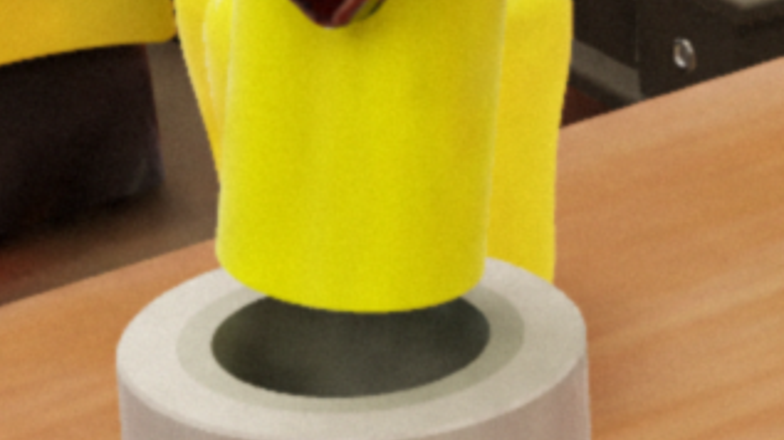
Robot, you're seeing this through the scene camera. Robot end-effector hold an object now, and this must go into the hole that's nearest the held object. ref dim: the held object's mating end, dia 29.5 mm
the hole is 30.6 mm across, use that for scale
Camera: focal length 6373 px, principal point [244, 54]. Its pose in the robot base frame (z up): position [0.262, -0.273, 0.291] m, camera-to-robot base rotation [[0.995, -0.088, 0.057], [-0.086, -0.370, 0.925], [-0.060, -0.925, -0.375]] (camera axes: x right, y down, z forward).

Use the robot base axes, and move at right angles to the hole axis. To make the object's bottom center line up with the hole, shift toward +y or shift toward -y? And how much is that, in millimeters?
-y, 3.2 mm

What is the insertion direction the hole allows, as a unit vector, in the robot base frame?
[0.00, 0.00, -1.00]

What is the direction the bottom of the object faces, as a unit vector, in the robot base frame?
[-0.12, -0.02, -0.99]

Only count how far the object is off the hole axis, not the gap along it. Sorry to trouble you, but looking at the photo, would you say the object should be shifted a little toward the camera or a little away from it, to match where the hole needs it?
toward

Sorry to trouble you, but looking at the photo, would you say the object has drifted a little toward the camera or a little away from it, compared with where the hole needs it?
away

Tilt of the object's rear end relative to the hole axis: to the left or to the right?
Right

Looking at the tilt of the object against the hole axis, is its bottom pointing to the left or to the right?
Left

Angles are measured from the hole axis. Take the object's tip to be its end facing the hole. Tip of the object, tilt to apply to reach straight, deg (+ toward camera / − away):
-2°

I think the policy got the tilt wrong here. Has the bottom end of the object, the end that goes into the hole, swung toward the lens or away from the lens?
toward

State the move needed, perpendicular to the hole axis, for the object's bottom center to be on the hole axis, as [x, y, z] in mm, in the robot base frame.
[-0.7, -3.2, 0.0]

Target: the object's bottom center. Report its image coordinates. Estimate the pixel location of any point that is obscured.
[350, 261]

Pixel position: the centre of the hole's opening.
[350, 337]

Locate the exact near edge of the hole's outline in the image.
[354, 397]

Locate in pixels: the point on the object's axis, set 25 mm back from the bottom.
[365, 46]

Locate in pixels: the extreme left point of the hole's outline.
[210, 346]

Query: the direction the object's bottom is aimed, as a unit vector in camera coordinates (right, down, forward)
[-0.06, 0.94, 0.34]

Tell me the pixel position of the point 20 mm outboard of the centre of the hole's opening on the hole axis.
[340, 169]

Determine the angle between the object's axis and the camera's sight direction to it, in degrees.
68 deg

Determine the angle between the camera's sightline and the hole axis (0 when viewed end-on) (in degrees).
65 deg

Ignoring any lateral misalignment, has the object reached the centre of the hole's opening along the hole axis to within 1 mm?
No

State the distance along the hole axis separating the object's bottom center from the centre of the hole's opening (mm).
7.6 mm

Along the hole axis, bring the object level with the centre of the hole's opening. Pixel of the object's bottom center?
[353, 325]
